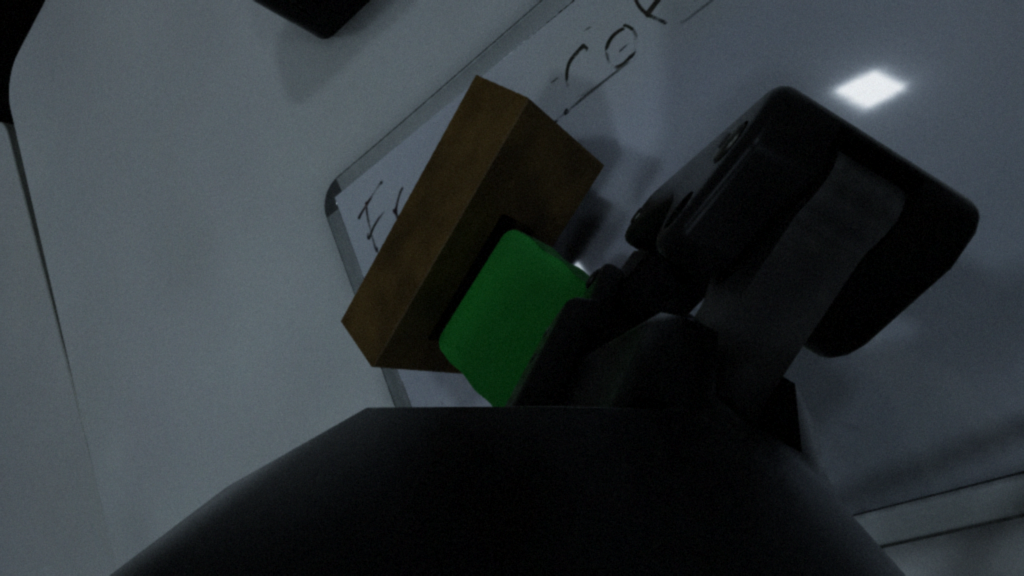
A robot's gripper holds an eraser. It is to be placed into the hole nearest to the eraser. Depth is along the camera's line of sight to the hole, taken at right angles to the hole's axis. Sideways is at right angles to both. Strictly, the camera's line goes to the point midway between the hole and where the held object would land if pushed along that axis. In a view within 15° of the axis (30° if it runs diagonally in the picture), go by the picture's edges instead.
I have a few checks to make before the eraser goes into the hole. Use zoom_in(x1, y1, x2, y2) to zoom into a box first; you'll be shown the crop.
zoom_in(360, 210, 570, 420)
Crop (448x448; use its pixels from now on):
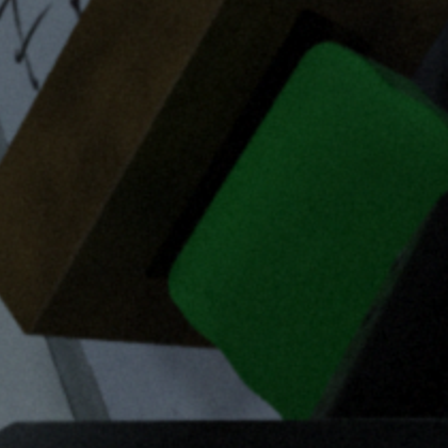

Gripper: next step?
Tilt the eraser's back end 3.6° toward the viewer, pivoting on its leading end. Shift the eraser 0.0006 m toward the top of the picture. Then slide it straight in.

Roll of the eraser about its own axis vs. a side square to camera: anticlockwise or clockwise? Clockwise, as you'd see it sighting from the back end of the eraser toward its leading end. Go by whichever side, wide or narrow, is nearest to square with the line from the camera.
anticlockwise

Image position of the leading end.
(269, 170)

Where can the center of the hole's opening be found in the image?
(261, 158)

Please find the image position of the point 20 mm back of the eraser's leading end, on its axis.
(337, 233)

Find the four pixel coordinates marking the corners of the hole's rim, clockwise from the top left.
(304, 6), (375, 43), (224, 286), (143, 274)

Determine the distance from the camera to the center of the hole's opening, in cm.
18.6 cm

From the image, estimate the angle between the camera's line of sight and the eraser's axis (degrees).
54.3

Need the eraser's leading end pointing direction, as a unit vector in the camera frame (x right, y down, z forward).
[-0.63, -0.55, 0.55]

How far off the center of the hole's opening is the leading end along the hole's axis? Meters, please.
0.0032 m

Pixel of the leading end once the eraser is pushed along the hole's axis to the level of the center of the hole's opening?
(259, 161)

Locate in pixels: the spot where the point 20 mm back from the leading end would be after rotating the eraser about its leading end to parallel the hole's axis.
(334, 230)
